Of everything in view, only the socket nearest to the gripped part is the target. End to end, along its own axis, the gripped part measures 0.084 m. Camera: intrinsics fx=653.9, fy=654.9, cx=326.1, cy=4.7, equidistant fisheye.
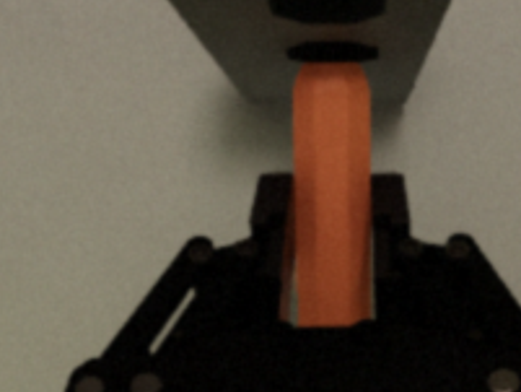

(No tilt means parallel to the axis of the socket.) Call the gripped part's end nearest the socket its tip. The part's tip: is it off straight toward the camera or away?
Toward, by 14°.
